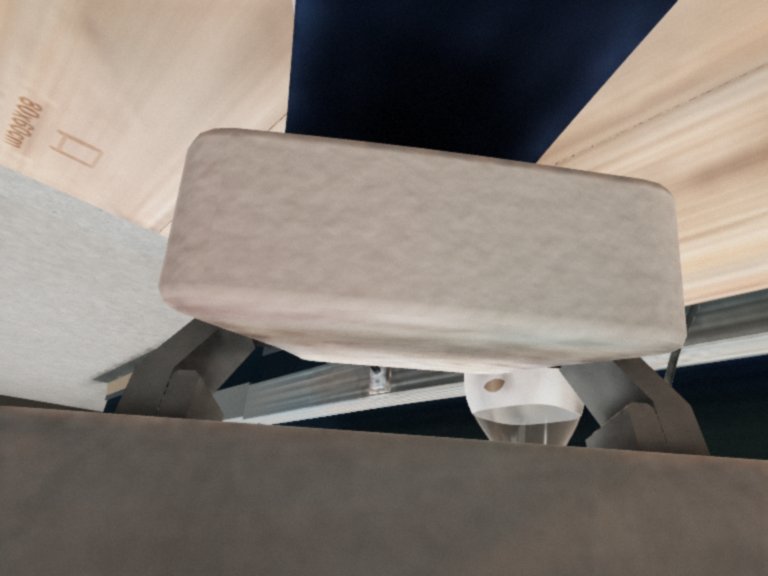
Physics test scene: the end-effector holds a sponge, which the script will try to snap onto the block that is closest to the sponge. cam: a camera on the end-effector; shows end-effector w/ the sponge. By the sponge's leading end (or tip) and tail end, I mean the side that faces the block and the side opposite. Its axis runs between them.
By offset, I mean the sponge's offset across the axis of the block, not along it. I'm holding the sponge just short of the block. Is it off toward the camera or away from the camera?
It's off away from the camera.

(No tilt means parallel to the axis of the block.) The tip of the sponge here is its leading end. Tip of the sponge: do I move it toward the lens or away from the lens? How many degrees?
Away from the lens, 14°

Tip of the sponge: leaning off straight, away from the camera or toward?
Toward

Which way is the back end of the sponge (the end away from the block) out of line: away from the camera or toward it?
Away from the camera

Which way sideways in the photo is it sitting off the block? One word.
right

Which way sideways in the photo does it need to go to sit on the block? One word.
left

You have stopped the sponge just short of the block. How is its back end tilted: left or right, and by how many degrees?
Left, 2°
